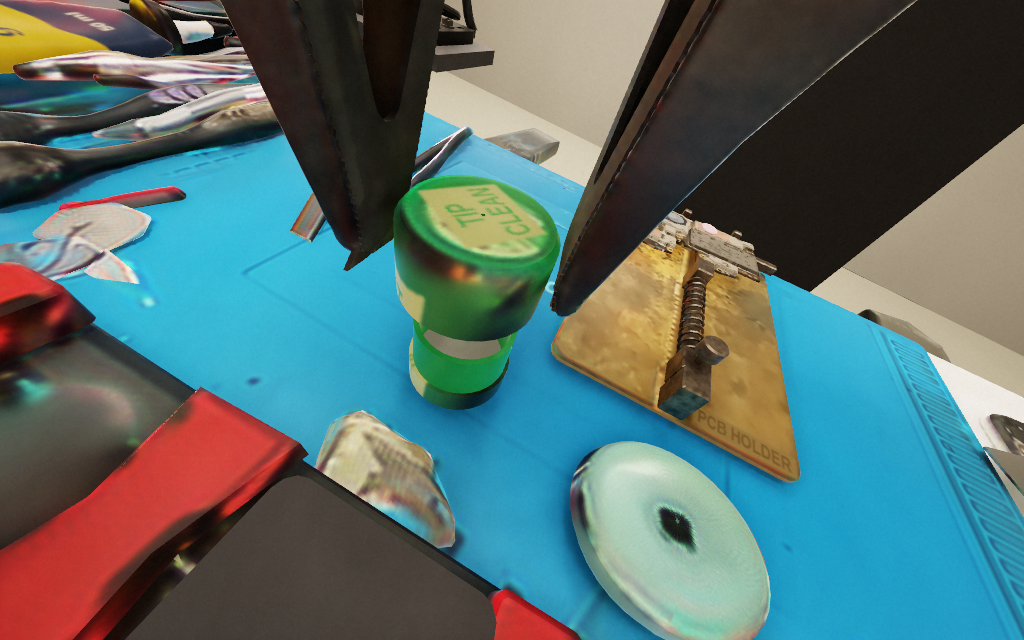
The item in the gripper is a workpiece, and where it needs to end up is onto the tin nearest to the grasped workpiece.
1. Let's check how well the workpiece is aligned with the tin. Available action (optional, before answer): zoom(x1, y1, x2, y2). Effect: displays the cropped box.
zoom(310, 170, 570, 430)
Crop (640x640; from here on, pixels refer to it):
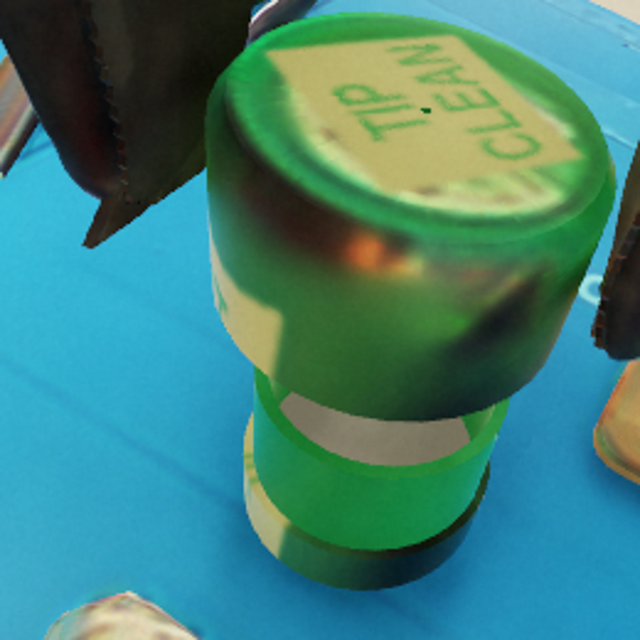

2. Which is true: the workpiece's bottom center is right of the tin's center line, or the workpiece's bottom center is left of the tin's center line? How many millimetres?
0.9 mm left

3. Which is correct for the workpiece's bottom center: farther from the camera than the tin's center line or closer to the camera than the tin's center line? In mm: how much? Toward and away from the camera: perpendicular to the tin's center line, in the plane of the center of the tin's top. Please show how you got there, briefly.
Bottom at [394, 280], tin at [386, 370]
Gap along the axis ≈ 15.3 mm
Pushed straight on, it lands at [373, 391]
Its miss has a component of 22.9 px closer to the camera
Scale that way ≈ 7.54 px/mm
Offset = 22.9 / 7.54 = 3.0 mm
Answer: 3.0 mm closer

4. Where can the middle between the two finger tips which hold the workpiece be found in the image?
[384, 241]

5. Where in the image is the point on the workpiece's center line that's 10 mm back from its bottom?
[411, 189]

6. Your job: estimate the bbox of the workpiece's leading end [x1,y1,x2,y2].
[212, 171, 560, 421]

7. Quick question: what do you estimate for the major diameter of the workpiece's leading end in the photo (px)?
352

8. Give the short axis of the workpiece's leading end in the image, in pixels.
245

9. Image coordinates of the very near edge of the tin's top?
[366, 477]

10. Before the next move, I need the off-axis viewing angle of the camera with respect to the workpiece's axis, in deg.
46

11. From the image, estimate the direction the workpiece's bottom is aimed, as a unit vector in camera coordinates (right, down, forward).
[-0.23, 0.63, 0.75]

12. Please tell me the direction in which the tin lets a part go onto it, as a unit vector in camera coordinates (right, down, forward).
[-0.23, 0.64, 0.73]

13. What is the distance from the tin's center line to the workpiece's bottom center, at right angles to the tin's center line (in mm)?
3.2
